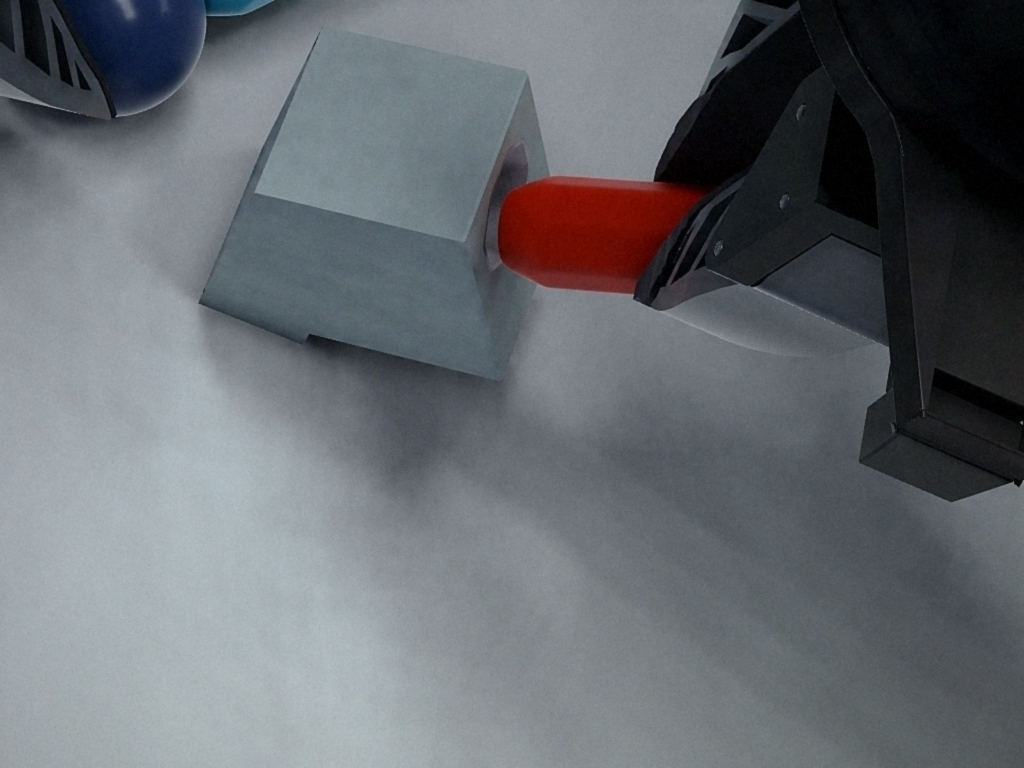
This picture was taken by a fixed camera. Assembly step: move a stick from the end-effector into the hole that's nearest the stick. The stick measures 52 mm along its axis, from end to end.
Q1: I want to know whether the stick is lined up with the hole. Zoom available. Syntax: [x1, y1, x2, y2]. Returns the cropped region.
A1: [410, 30, 750, 370]
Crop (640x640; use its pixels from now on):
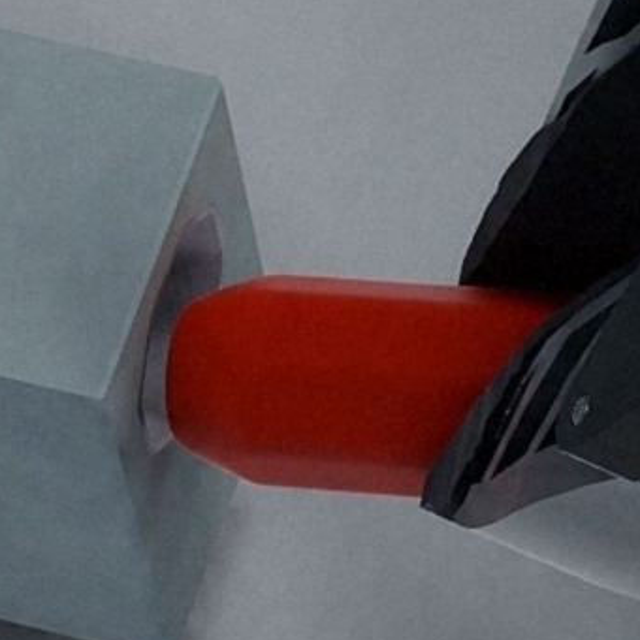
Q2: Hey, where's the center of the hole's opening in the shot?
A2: [182, 329]
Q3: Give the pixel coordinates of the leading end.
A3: [184, 373]
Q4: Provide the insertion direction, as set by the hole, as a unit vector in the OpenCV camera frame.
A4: [-0.94, -0.23, 0.24]
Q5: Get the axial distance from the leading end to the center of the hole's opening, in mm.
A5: 1.7 mm
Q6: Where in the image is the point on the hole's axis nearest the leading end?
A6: [200, 333]
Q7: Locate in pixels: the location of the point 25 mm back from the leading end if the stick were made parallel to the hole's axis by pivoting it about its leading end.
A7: [448, 436]
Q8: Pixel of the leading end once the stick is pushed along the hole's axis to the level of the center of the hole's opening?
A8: [166, 369]
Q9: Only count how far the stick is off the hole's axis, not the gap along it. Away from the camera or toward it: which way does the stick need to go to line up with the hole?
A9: away
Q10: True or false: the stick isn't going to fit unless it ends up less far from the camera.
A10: False
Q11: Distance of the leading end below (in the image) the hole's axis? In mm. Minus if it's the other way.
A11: 3.9
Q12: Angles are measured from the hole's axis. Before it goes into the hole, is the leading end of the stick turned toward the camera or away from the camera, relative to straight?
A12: away
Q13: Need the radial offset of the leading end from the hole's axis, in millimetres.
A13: 4.5 mm
